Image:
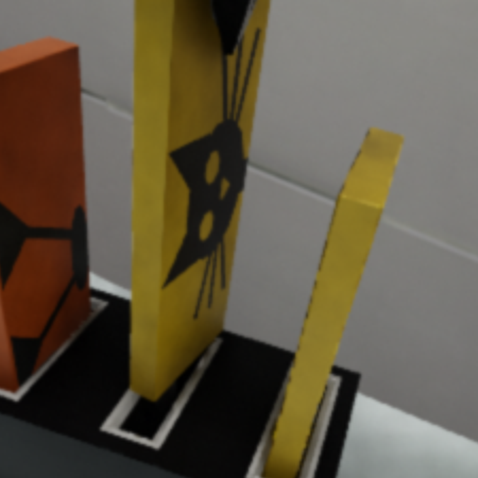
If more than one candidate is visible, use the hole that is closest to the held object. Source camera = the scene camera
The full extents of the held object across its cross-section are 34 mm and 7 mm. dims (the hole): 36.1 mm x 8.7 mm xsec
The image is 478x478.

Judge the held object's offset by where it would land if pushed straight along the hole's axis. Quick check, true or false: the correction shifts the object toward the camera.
True
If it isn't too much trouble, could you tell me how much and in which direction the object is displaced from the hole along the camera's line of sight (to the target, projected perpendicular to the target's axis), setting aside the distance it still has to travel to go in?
7.6 mm away from the camera
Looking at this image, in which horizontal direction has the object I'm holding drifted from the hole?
To the right.
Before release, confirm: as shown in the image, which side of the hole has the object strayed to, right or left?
Right
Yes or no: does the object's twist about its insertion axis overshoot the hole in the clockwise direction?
Yes
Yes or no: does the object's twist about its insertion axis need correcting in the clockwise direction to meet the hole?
No
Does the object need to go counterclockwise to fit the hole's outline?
Yes
